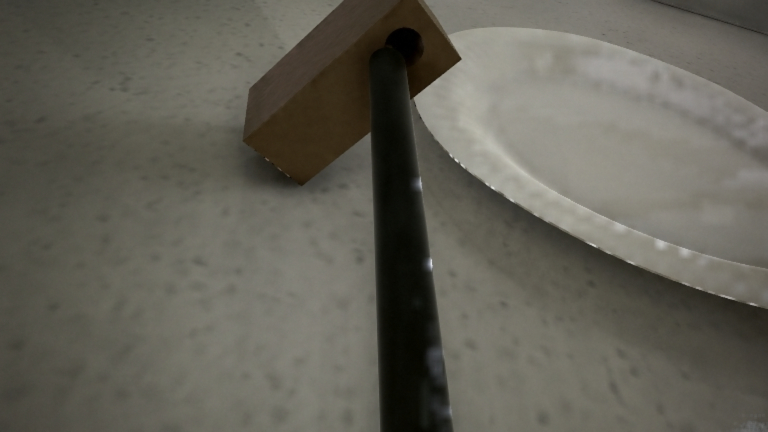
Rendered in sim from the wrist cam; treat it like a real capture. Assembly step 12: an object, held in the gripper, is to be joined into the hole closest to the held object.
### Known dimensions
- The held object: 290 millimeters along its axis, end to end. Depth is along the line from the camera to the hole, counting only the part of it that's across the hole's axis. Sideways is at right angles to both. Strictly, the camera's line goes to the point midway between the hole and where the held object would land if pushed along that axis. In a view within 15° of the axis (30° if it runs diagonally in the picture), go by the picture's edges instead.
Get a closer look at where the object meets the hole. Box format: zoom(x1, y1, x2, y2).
zoom(310, 10, 470, 170)
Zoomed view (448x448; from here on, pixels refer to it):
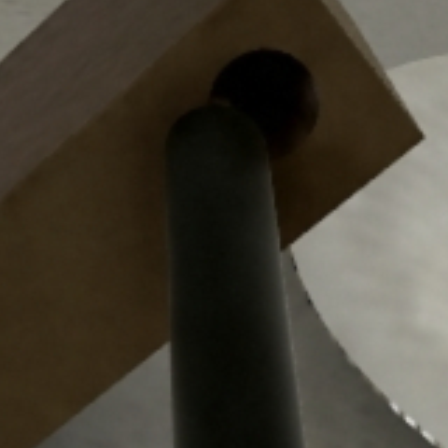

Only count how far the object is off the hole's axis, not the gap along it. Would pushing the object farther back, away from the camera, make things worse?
Yes

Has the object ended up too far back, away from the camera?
Yes
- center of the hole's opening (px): (264, 106)
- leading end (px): (215, 151)
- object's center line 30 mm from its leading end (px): (227, 339)
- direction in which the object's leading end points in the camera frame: [-0.03, -0.72, 0.69]
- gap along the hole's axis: 3 mm
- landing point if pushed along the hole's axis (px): (211, 138)
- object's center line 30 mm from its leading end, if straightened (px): (271, 314)
